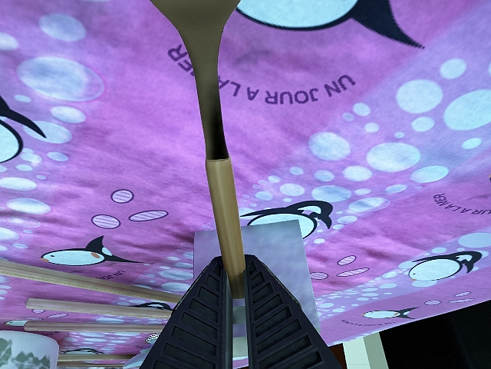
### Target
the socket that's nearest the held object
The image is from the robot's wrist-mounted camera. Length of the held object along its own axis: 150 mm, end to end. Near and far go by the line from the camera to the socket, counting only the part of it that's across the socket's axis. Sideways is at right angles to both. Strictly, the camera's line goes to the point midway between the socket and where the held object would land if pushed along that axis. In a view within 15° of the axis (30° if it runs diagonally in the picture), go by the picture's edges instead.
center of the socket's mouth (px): (239, 314)
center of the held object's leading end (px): (239, 295)
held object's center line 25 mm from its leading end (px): (234, 266)
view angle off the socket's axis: 17°
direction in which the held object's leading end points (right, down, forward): [0.05, 0.65, 0.76]
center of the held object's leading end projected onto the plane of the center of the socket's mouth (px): (247, 313)
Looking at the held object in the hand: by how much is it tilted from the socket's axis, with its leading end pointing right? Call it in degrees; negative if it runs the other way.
-6
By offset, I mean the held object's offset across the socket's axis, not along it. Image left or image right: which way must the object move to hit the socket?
Image left
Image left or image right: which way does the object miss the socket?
Image right
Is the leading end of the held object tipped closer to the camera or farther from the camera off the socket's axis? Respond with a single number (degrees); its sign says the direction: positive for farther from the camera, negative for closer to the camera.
-1
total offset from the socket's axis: 3.8 mm
